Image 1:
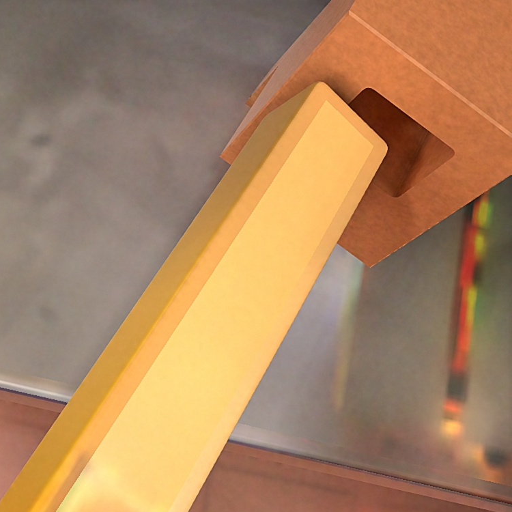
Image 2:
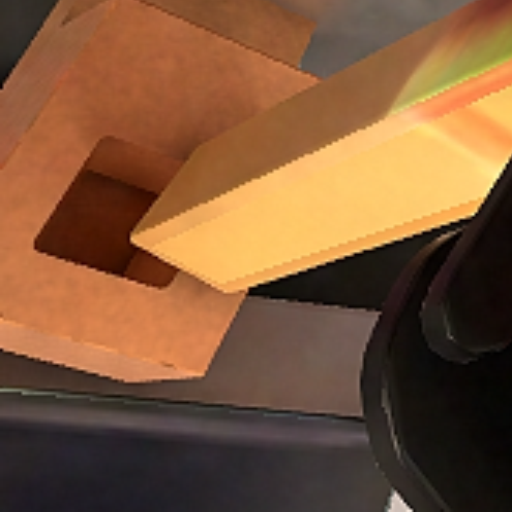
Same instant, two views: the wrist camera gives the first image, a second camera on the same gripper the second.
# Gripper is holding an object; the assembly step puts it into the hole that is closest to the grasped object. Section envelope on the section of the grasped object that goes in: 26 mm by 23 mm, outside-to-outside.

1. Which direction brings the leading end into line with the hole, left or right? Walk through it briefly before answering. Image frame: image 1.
Leading end at (327, 127), hole at (382, 145)
Gap along the axis ≈ 3.7 mm
Pushed straight in, it lands at (332, 118)
Its miss has a component of 56.6 px left
Scale that way ≈ 4.05 px/mm
Offset = 56.6 / 4.05 = 14.0 mm
So: right
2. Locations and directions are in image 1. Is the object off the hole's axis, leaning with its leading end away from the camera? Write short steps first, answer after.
Leading end at (327, 127)
50 mm back along its center line: (234, 277)
If it were straight, that would be at (243, 270)
The difference has a component of 10.8 px away from the camera
At about 2.55 px/mm, that's 10.8 / 2.55 = 4.2 mm
Its rear end leans asin(4.2 / 50) = 5° that way, so its leading end points towards the camera
So: no
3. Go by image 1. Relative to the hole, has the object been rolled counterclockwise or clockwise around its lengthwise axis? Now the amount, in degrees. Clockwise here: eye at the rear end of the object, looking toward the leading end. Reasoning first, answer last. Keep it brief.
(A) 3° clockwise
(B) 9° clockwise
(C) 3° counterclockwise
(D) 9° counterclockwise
Across its leading end, its midline runs from (292, 95) to (361, 159)
Matched to the hole, that would run from (288, 98) to (365, 156)
So it's rolled about 9° clockwise
So: B
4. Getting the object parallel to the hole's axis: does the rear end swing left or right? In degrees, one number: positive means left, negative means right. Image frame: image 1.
-1
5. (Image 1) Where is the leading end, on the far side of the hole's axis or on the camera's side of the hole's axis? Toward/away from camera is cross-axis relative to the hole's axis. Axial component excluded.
camera's side
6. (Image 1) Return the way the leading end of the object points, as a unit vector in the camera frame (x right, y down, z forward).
[0.53, -0.77, 0.37]
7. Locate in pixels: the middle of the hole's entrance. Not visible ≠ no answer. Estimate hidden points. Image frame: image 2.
(135, 212)
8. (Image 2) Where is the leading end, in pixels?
(213, 219)
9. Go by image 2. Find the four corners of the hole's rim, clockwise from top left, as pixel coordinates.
(103, 132), (229, 179), (166, 291), (28, 249)
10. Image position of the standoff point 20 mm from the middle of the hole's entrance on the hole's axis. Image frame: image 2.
(171, 201)
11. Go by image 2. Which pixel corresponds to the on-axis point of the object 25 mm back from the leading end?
(268, 196)
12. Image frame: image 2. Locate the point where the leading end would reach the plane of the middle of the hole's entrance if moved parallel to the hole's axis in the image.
(206, 221)
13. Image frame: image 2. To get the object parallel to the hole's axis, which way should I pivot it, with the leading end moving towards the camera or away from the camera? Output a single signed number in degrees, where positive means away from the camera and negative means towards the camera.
3
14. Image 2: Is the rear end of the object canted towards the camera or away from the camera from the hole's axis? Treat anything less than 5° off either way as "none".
none
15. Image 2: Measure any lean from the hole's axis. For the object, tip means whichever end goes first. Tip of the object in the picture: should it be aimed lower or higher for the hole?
higher
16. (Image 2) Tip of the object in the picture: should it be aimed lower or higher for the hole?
higher
